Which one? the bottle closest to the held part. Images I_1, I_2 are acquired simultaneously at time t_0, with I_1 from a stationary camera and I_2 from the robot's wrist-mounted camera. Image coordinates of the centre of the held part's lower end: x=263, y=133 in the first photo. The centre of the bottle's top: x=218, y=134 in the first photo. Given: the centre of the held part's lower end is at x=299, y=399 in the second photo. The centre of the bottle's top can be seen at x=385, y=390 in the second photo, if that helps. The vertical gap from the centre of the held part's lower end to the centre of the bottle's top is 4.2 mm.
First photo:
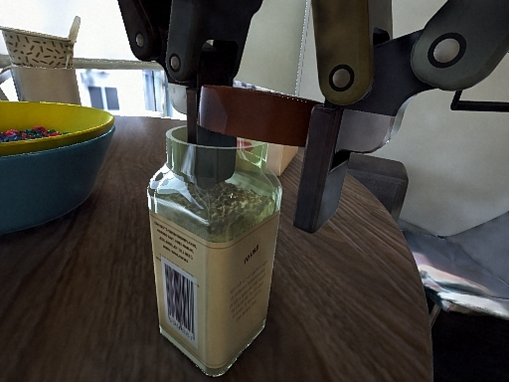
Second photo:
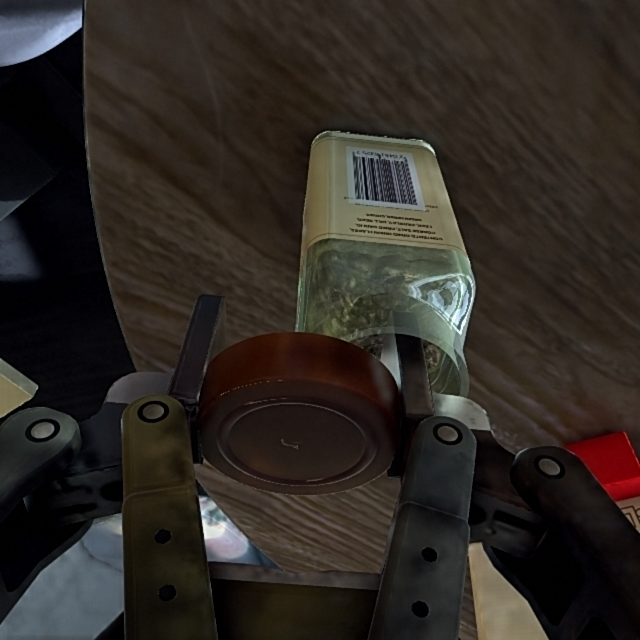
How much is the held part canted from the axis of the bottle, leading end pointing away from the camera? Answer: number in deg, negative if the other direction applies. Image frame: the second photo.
-8
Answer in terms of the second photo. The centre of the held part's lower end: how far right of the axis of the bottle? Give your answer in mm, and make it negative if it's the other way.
-19.7
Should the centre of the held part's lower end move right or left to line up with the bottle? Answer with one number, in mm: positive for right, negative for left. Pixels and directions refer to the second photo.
19.7
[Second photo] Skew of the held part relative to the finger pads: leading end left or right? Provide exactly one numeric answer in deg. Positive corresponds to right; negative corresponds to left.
0
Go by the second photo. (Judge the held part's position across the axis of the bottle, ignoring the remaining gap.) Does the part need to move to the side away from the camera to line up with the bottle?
Yes
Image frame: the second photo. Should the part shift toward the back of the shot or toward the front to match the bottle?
Toward the back
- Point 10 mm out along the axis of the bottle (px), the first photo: x=219, y=107
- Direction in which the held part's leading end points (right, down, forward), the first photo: [-0.15, 0.94, 0.30]
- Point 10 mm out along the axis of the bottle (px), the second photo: x=388, y=422
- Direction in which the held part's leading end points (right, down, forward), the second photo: [0.03, -0.72, 0.70]
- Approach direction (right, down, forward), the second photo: [0.01, -0.62, 0.79]
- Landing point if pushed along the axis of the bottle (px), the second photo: x=300, y=386
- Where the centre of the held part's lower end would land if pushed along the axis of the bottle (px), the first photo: x=262, y=145
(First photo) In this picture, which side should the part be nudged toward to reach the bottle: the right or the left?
It should be nudged toward the left.
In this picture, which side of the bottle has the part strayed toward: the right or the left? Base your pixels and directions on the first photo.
It has strayed toward the right.
